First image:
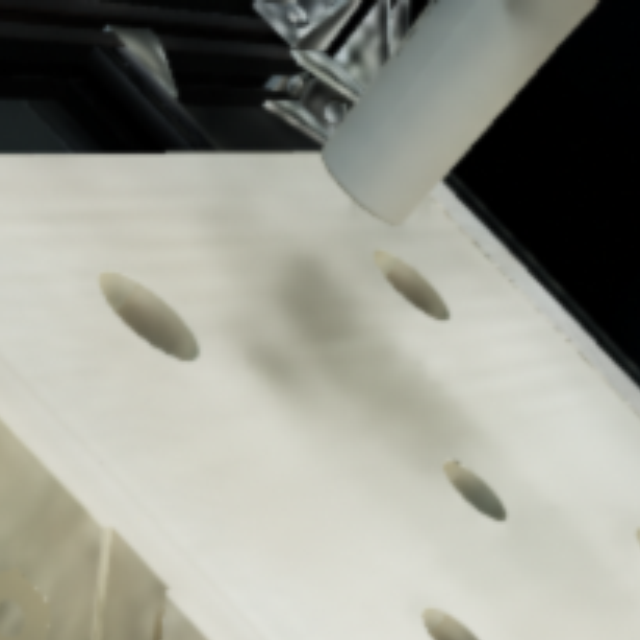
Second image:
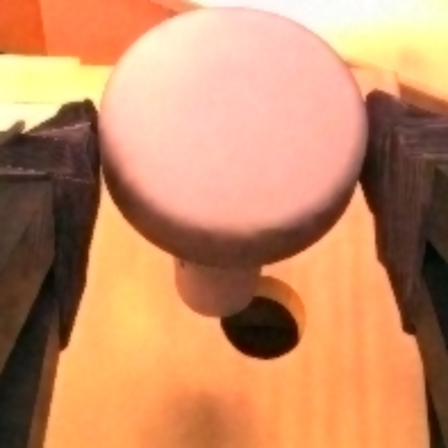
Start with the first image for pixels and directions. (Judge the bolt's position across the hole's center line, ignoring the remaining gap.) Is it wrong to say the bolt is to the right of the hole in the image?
No
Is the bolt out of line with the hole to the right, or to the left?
right
